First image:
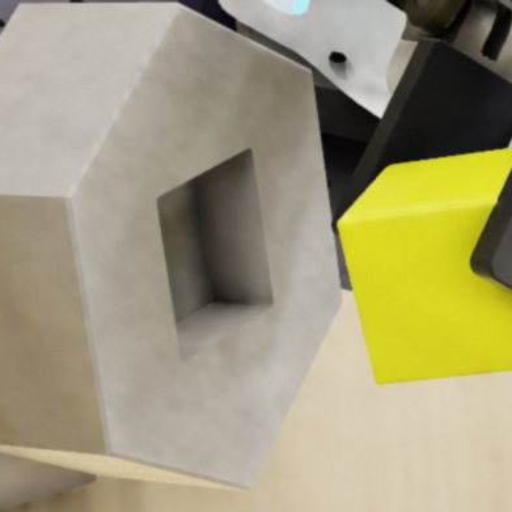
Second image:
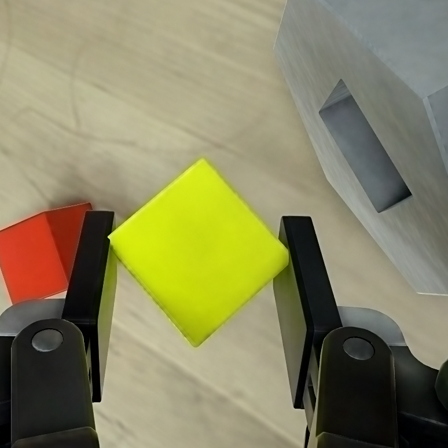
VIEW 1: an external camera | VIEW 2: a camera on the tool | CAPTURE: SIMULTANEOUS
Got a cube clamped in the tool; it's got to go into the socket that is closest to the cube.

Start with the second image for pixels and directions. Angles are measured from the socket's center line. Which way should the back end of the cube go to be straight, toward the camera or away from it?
Away from the camera, by 6°.
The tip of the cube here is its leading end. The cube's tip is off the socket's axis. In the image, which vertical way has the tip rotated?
Up
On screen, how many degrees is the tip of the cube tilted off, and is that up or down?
12°, up
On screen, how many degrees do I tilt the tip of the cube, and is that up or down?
12°, down
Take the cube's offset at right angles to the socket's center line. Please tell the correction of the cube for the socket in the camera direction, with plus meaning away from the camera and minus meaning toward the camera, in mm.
-2.1 mm
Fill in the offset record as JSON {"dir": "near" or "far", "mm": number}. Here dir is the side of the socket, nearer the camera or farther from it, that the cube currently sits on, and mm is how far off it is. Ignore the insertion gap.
{"dir": "far", "mm": 2.1}
